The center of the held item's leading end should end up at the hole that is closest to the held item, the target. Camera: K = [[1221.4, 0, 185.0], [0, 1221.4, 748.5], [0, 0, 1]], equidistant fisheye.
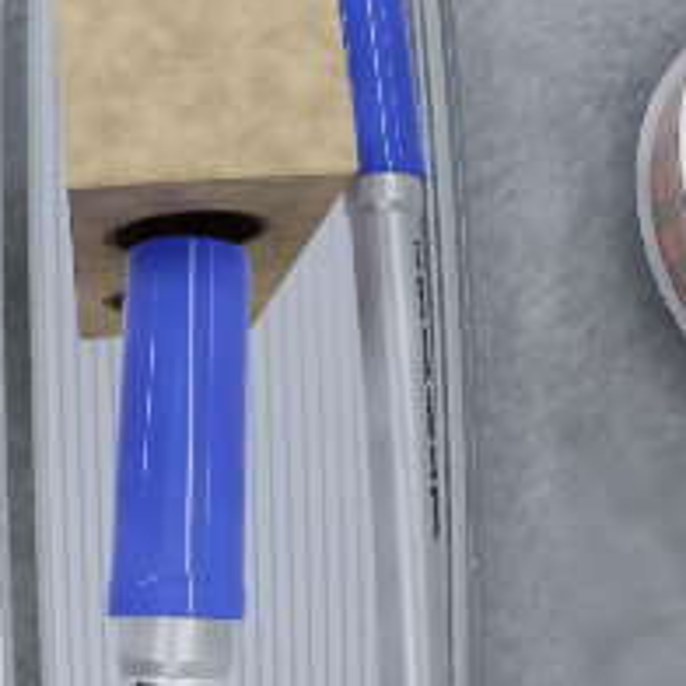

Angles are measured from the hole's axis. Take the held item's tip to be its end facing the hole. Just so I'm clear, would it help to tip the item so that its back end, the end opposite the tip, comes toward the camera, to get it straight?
No
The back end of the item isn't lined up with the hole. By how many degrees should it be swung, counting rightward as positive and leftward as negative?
+6.7°
